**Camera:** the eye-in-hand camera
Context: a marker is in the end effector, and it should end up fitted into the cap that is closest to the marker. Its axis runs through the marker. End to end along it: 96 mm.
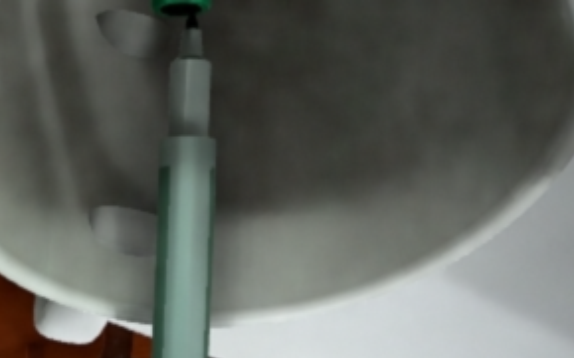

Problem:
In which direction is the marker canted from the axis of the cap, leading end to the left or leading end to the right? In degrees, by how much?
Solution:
Right, 1°
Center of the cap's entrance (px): [180, 9]
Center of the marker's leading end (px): [192, 13]
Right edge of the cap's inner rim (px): [202, 8]
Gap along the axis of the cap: 0.08 cm
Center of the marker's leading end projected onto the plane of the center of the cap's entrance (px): [192, 8]
